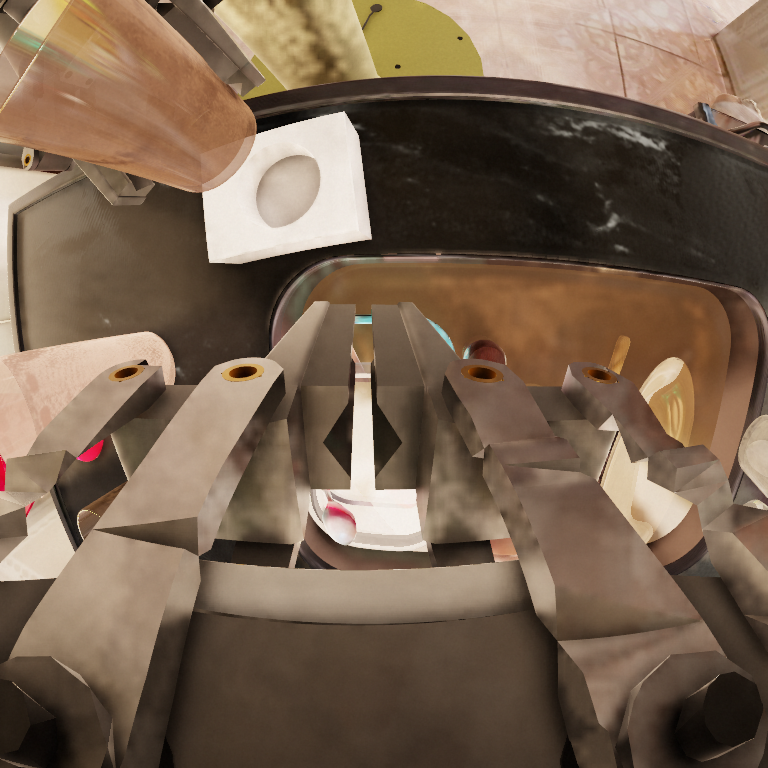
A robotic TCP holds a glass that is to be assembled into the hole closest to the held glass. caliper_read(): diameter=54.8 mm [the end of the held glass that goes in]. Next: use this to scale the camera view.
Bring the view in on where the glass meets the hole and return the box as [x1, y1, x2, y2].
[0, 0, 360, 360]
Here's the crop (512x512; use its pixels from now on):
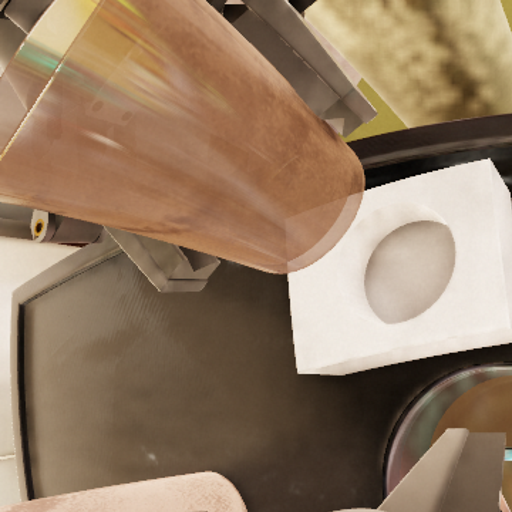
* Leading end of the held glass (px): (304, 208)
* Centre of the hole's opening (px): (393, 261)
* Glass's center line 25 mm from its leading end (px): (259, 180)
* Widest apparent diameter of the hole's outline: 129 px
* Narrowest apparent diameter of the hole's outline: 110 px
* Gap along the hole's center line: 5.80 cm
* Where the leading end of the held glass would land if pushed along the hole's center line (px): (374, 245)
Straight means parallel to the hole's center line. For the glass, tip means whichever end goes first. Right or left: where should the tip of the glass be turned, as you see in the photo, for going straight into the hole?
left
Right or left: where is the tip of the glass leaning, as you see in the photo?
right
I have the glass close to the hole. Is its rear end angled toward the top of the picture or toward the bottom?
Top
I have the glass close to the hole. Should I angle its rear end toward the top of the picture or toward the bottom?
Bottom
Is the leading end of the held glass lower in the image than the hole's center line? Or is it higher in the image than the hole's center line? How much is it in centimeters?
0.89 cm higher
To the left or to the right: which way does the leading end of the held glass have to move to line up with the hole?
Right
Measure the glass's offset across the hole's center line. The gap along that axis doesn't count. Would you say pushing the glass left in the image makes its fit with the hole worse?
Yes
